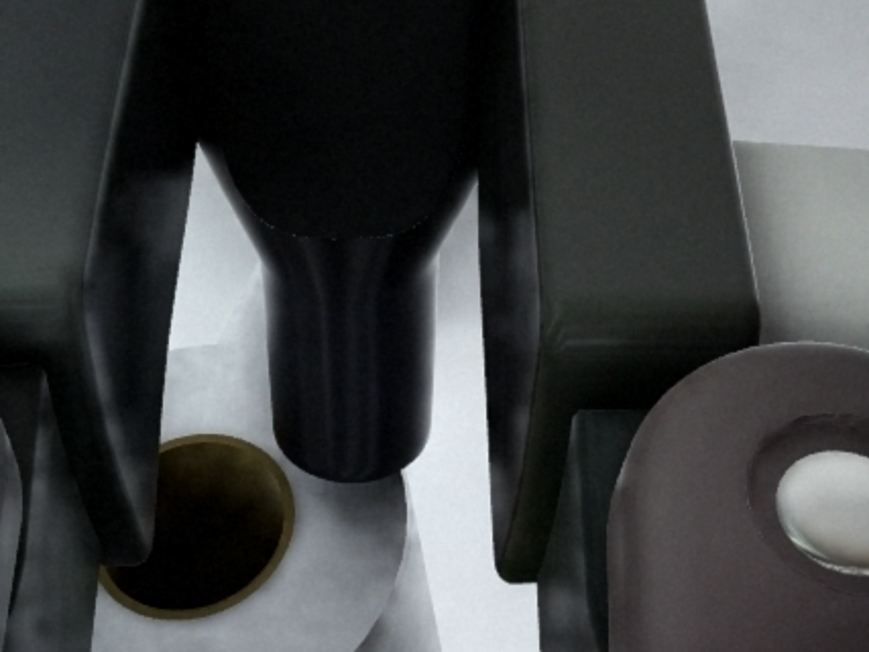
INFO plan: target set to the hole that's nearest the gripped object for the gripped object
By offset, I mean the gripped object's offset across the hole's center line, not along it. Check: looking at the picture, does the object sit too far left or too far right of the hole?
Too far right
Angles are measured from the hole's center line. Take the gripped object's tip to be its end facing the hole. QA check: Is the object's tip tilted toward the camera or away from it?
The tip is tilted 7° toward the camera.
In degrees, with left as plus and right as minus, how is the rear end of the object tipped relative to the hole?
-10°
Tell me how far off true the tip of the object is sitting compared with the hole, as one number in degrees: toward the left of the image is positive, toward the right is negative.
10°
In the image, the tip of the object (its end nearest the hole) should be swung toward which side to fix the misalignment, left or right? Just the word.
right
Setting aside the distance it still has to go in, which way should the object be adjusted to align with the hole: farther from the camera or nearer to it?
Nearer
